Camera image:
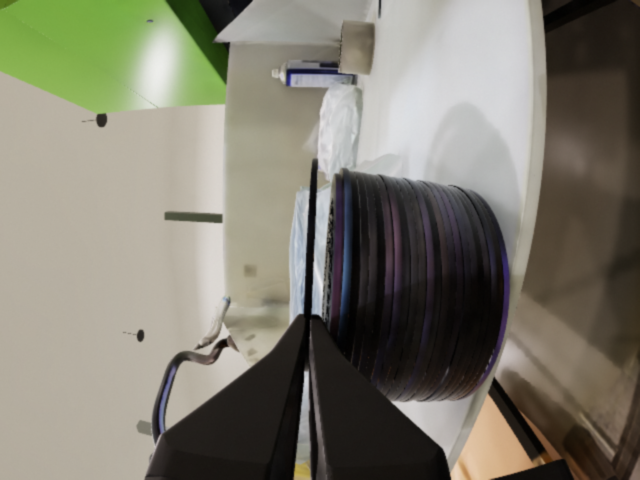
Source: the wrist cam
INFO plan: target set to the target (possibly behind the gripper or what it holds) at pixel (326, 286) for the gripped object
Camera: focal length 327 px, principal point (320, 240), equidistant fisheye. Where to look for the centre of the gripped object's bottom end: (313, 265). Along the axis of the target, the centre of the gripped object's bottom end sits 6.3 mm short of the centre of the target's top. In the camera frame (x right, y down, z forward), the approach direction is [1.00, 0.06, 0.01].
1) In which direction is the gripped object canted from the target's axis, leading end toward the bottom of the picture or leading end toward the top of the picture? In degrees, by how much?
1.1° up
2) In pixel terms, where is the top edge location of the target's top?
(332, 177)
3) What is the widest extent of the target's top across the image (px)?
228
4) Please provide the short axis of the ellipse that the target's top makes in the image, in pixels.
10
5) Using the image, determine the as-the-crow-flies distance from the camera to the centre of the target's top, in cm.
14.6 cm
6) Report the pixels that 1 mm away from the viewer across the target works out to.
0.1
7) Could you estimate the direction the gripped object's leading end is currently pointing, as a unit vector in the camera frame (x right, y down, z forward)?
[1.00, 0.04, 0.01]
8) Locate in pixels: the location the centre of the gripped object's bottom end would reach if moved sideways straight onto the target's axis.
(312, 285)
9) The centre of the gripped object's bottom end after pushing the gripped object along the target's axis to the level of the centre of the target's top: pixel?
(326, 265)
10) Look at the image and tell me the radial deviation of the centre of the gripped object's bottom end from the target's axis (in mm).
14
